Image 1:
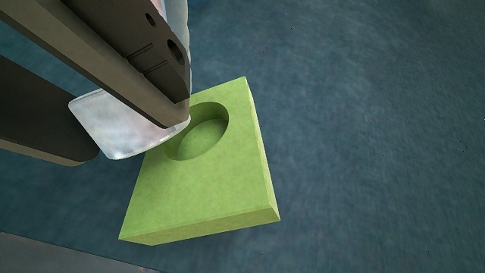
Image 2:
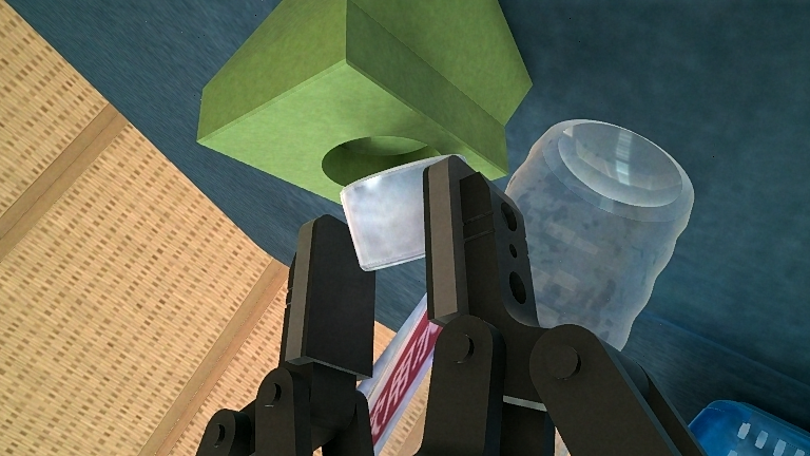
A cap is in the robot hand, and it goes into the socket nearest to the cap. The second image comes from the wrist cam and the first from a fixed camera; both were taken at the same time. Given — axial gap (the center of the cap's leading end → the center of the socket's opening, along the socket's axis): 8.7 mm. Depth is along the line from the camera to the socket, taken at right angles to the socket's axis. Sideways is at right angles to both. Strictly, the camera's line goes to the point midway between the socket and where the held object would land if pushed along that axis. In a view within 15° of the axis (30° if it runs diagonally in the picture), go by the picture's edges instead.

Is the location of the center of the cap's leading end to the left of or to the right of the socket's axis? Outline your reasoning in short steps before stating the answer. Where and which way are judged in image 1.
Leading end at (153, 136), socket at (194, 127)
Gap along the axis ≈ 8.7 mm
Pushed straight in, it lands at (167, 148)
Its miss has a component of 33.7 px to the left
Scale that way ≈ 2.3 px/mm
Offset = 33.7 / 2.3 = 14.7 mm
Answer: left
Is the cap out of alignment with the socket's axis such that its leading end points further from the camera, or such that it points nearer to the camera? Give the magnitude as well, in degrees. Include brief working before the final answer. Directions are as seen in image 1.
If it were straight, the cap would be seen about 59° from end-on
It's seen about 78° from end-on
Its rear end leans 78 - 59 = 19° further from the camera, so its leading end points nearer to the camera
Answer: nearer, 19°
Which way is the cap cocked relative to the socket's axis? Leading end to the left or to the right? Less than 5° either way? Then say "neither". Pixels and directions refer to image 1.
left
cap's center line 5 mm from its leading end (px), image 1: (147, 125)
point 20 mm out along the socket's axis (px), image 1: (166, 93)
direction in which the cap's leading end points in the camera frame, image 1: [0.32, 0.86, 0.40]
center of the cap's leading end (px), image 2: (401, 172)
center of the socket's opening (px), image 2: (383, 167)
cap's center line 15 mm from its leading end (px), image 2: (417, 229)
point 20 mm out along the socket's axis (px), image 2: (383, 233)
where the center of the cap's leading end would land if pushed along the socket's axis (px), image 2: (400, 142)
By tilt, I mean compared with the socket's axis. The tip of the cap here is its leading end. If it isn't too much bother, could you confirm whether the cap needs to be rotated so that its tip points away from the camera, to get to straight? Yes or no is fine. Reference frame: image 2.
Yes
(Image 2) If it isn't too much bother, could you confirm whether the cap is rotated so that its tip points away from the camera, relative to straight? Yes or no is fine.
No
